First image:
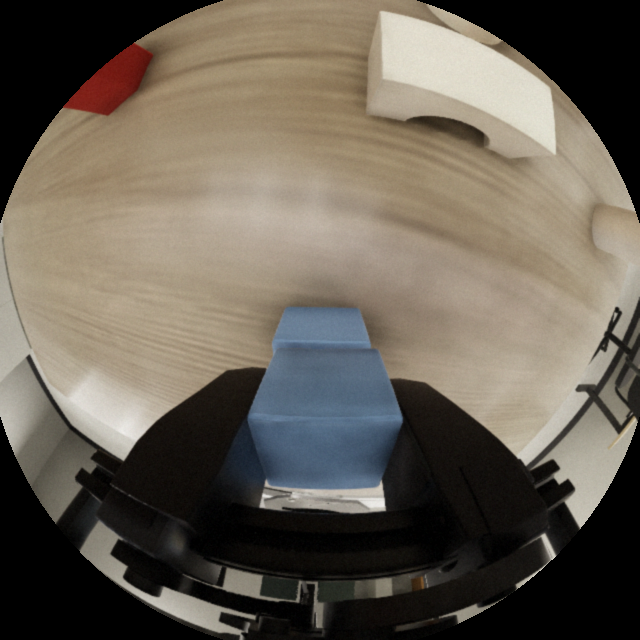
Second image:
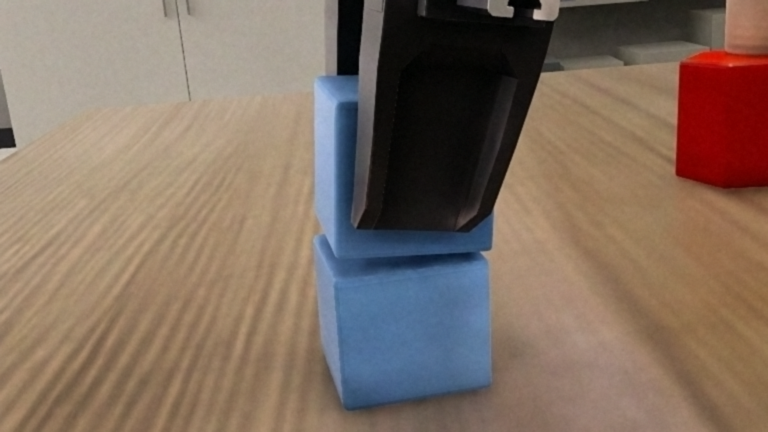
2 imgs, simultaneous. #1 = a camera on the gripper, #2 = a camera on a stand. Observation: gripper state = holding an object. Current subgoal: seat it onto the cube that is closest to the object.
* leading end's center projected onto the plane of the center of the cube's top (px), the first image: (326, 380)
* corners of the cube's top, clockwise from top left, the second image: (312, 232), (447, 214), (490, 258), (332, 281)
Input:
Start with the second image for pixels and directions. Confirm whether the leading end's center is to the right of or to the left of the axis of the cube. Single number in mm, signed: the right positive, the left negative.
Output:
0.7
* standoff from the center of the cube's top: 3.5 mm
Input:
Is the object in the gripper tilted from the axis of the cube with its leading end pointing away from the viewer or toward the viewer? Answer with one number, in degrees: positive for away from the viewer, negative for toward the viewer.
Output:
0
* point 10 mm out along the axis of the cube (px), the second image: (391, 195)
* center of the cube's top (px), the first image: (320, 380)
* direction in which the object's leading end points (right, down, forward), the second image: [-0.02, 0.96, 0.28]
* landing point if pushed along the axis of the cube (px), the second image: (399, 247)
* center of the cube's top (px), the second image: (395, 244)
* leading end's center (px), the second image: (397, 230)
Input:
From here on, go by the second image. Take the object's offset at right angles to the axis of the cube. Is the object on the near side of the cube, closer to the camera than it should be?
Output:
Yes
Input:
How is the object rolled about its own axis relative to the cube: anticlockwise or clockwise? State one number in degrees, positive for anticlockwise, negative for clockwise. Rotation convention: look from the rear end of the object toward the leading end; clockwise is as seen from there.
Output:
1
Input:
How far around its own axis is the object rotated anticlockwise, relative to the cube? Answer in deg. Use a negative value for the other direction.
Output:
1
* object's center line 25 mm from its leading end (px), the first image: (325, 455)
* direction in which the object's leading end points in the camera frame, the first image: [0.03, -0.38, 0.93]
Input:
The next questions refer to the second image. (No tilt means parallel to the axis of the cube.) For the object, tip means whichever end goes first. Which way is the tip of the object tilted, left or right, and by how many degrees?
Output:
Left, 5 degrees
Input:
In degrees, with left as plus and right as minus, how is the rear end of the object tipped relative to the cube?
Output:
-5°
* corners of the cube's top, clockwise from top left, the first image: (269, 341), (372, 344), (360, 410), (279, 407)
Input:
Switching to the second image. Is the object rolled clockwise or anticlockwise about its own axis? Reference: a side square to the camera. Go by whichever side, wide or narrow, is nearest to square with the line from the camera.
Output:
anticlockwise
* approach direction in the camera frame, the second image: [0.08, 0.95, 0.29]
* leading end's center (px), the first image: (326, 388)
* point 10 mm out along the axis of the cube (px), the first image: (318, 404)
